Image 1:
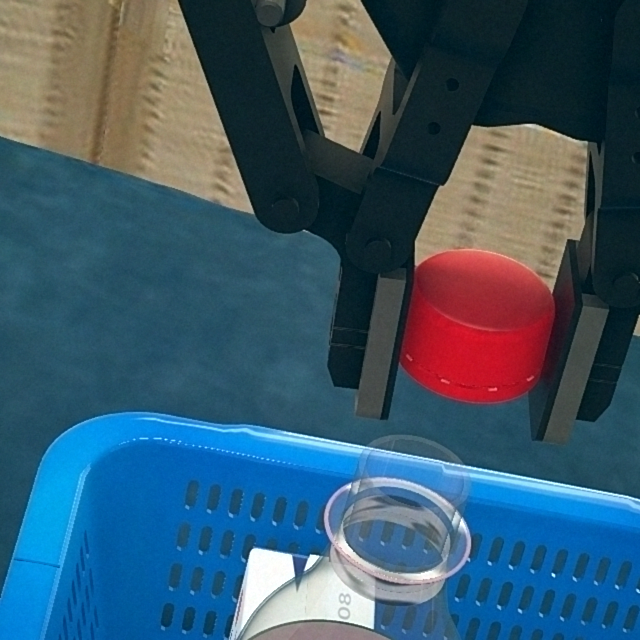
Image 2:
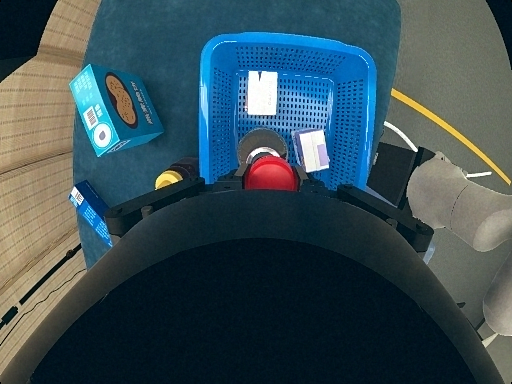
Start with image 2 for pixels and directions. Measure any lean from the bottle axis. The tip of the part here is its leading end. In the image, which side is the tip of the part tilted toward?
Right
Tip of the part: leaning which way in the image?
Right
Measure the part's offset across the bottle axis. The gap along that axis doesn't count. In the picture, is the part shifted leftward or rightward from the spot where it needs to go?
It's shifted rightward.
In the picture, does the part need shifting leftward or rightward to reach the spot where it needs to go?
It needs shifting leftward.
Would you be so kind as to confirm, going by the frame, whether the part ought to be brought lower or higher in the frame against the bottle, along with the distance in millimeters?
Lower, 1.7 mm
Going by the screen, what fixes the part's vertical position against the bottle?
Bring it lower
